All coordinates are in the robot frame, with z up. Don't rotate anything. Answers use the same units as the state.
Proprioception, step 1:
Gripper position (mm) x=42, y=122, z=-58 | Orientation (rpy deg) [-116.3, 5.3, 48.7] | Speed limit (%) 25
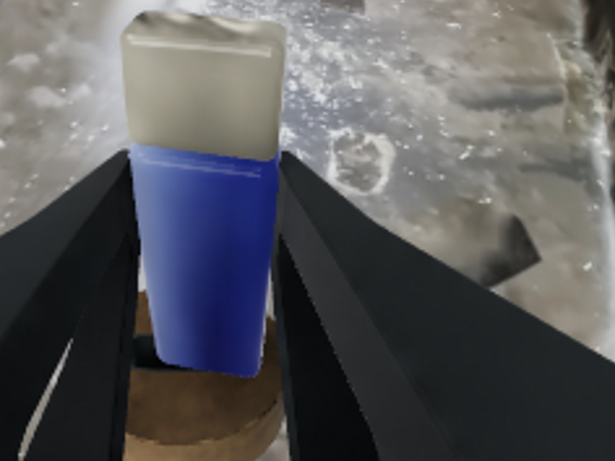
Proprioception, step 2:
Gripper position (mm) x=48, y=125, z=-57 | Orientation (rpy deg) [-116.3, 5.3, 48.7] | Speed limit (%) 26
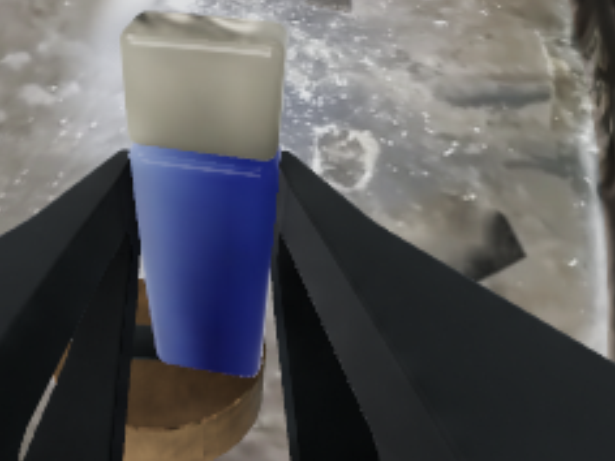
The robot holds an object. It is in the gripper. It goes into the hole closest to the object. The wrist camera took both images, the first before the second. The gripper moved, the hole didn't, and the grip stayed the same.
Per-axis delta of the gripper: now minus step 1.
x=6, y=3, z=1
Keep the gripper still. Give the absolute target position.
x=48, y=125, z=-57
